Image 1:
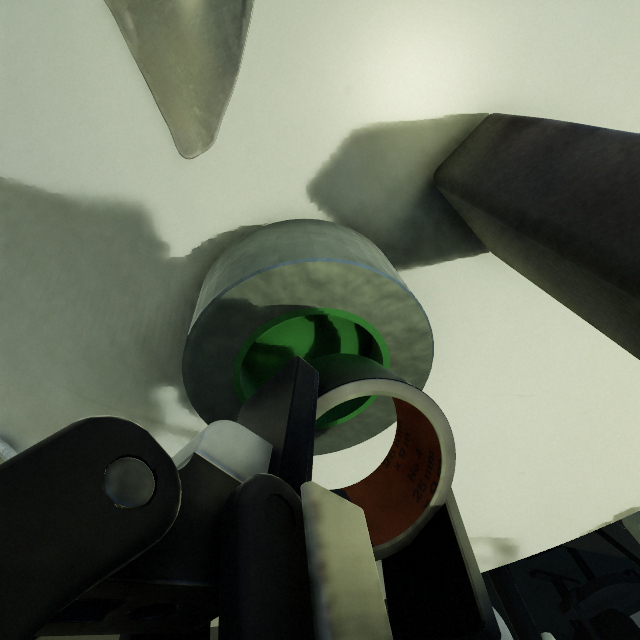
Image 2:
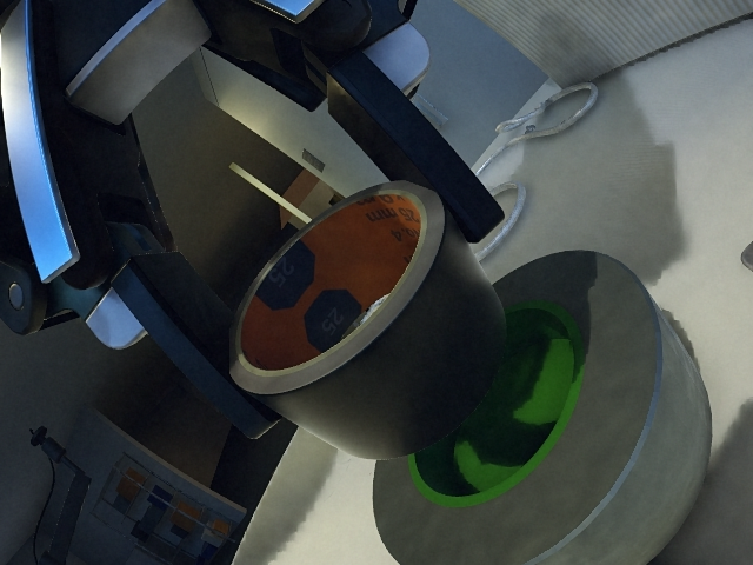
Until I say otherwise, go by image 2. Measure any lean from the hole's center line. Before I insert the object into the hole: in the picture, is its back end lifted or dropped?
Lifted
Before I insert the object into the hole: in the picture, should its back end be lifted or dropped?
Dropped
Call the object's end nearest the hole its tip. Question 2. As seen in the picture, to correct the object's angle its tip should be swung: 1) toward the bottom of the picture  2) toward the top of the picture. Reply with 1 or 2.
2
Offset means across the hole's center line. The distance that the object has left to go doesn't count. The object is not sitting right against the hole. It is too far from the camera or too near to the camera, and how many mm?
Too near to the camera, by 3.2 mm.
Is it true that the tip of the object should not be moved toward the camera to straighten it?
No
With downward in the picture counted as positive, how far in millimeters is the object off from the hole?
+2.7 mm
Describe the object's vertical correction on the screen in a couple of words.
Move it up
